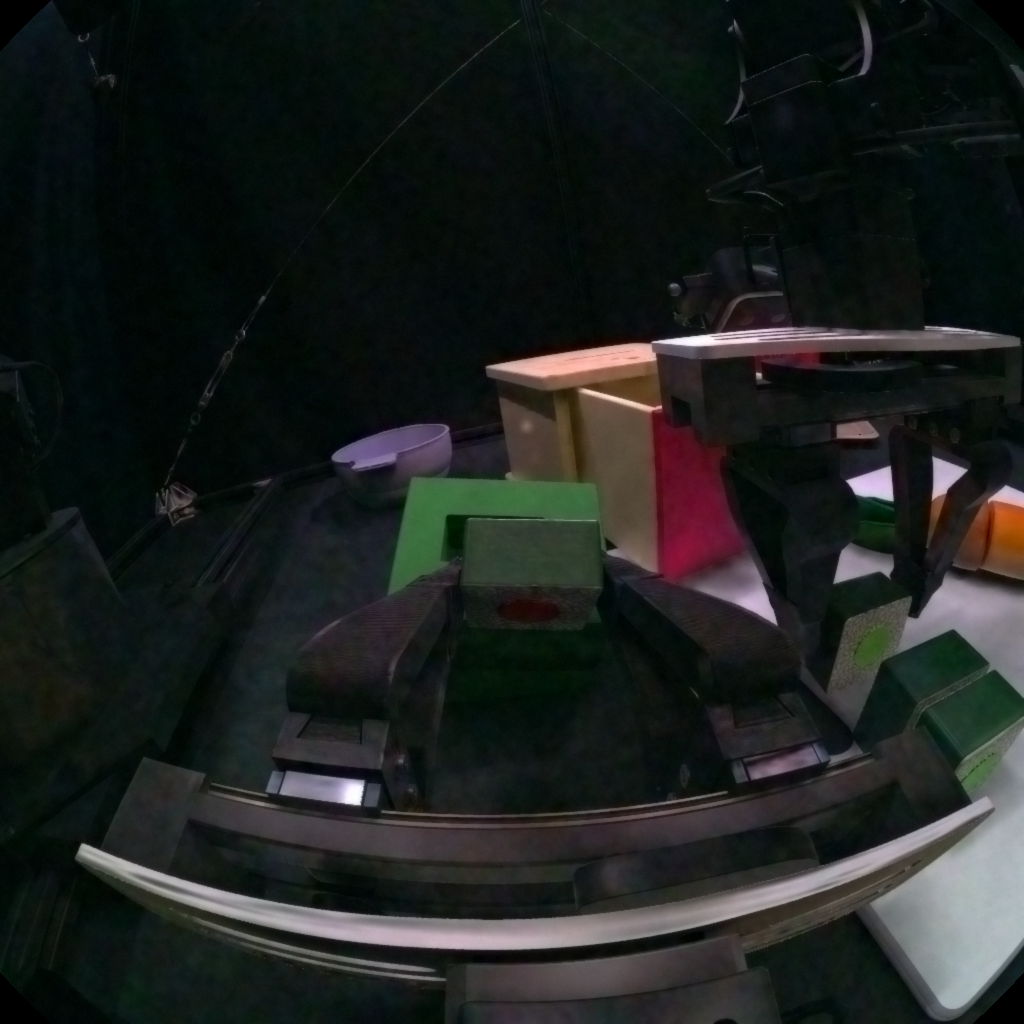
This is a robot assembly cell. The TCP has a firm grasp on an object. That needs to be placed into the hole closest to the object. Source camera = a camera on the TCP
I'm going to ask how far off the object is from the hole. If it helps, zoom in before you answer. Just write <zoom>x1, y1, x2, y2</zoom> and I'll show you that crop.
<zoom>370, 420, 740, 790</zoom>
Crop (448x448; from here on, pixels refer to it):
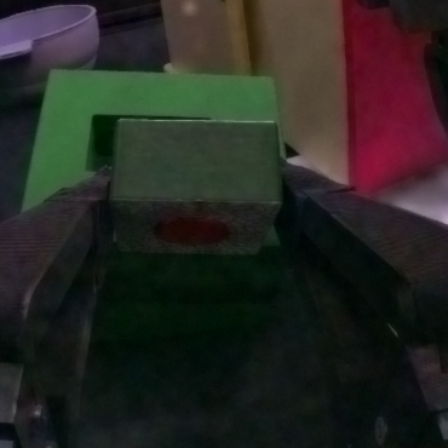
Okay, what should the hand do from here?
Tilt the object's tail end 10.7° farther from the camera, pivoting on its leading end. Move the object 12.0 mm left and 26.9 mm farther from the camera. Then guide it straight in.
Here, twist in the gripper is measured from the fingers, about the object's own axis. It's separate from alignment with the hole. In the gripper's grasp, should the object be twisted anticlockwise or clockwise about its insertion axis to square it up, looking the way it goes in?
Anticlockwise
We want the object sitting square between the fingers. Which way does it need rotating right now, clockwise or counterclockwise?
It needs rotating counterclockwise, by 2.3°.
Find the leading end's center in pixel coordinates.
(188, 217)
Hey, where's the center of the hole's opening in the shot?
(151, 144)
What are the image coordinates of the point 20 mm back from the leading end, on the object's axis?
(191, 189)
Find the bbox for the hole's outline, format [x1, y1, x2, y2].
[84, 113, 216, 176]
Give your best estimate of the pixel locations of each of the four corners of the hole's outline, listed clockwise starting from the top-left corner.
(92, 113), (213, 117), (216, 176), (84, 172)
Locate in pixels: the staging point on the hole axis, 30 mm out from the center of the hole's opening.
(152, 74)
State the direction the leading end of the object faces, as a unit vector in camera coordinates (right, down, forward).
[-0.01, 0.51, 0.86]
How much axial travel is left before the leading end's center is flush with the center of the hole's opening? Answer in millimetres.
3.0 mm
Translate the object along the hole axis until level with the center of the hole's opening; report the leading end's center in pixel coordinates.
(188, 222)
